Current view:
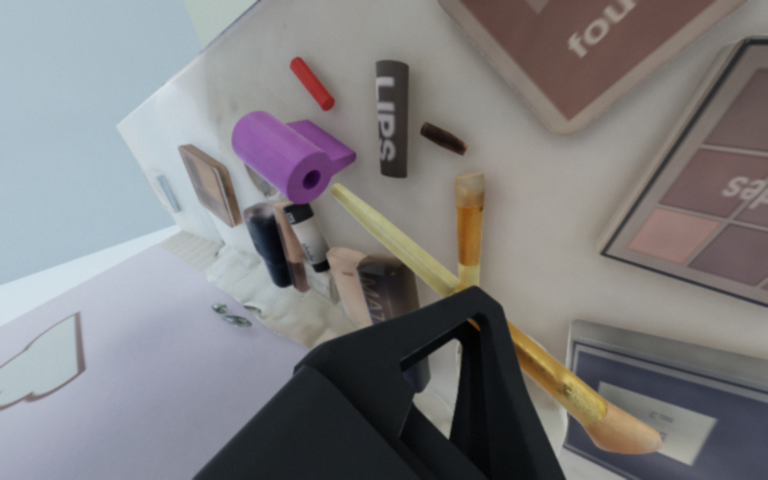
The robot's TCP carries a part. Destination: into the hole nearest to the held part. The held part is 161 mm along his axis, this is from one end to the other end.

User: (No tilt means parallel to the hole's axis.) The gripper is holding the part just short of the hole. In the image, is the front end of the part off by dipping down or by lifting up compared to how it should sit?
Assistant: up
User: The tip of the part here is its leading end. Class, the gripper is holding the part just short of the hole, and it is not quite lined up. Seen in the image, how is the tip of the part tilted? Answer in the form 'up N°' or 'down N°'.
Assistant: up 2°
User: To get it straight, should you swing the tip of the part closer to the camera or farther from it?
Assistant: closer
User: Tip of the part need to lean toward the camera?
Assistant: Yes
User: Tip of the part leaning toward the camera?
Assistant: No
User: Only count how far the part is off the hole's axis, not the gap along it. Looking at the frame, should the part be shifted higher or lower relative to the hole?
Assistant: Lower
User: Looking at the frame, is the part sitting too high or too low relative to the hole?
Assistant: Too high
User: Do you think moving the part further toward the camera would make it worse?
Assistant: No
